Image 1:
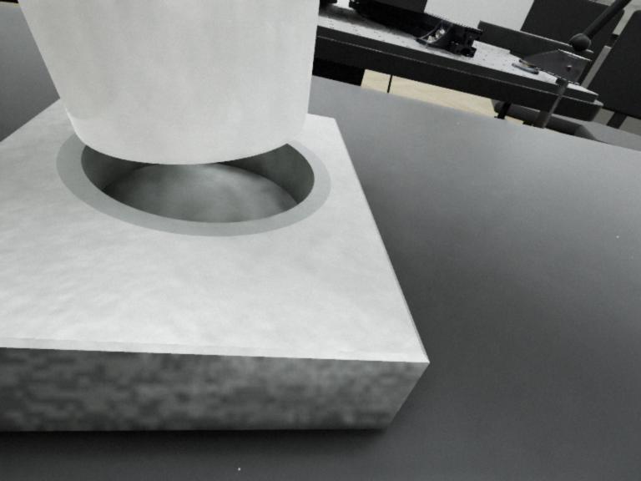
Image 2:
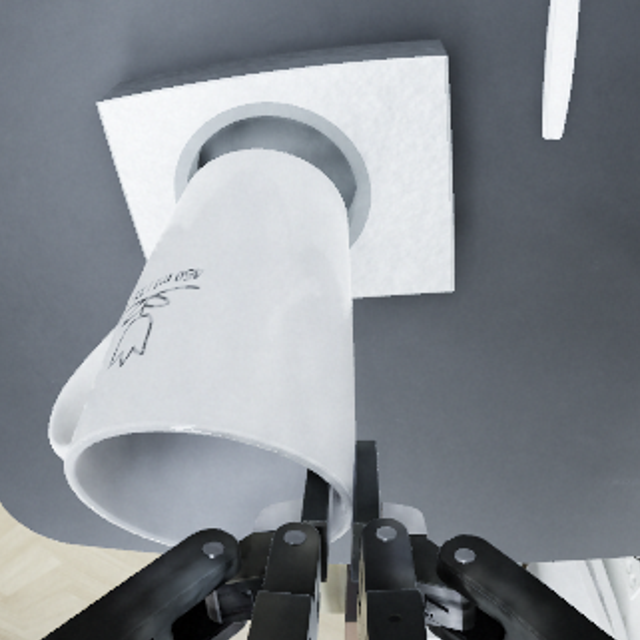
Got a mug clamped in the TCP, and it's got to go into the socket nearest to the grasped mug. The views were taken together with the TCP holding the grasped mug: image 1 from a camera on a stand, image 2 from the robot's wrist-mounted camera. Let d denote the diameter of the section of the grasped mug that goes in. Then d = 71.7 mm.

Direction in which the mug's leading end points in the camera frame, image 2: [0.04, -0.78, 0.62]
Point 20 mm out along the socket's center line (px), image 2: (264, 218)
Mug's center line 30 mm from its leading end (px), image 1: (184, 11)
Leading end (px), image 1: (199, 120)
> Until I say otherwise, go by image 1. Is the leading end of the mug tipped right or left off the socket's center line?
Right
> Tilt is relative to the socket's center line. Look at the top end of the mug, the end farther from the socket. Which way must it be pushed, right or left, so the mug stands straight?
Right
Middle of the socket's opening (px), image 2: (271, 196)
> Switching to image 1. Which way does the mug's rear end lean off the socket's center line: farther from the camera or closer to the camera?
Farther
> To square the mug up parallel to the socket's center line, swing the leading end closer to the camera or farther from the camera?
Farther
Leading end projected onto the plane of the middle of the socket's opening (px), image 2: (267, 203)
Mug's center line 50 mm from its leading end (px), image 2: (245, 305)
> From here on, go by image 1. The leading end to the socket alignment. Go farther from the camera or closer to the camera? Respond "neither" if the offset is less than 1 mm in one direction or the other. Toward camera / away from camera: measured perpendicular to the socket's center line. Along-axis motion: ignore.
Closer
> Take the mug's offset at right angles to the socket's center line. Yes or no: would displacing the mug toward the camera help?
Yes
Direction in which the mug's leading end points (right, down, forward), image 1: [-0.05, 0.81, 0.59]
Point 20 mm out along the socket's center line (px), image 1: (211, 99)
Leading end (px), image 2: (264, 217)
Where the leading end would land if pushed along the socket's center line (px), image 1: (198, 155)
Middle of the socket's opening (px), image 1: (208, 159)
